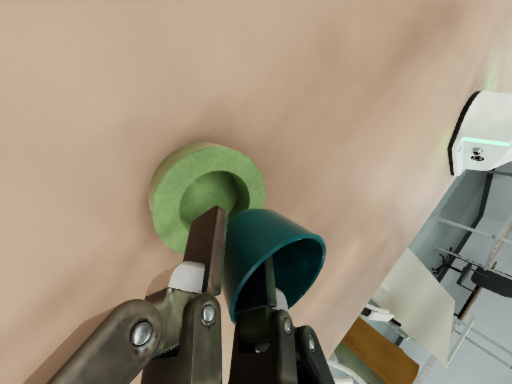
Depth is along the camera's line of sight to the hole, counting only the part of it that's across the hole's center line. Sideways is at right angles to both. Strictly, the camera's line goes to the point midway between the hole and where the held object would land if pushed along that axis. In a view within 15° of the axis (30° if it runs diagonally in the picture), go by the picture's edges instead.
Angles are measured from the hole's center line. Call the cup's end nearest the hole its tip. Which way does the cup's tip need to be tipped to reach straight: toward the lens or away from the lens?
Away from the lens, by 7°.
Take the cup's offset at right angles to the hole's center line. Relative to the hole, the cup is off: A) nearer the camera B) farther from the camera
B
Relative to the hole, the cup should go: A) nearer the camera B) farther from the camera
A
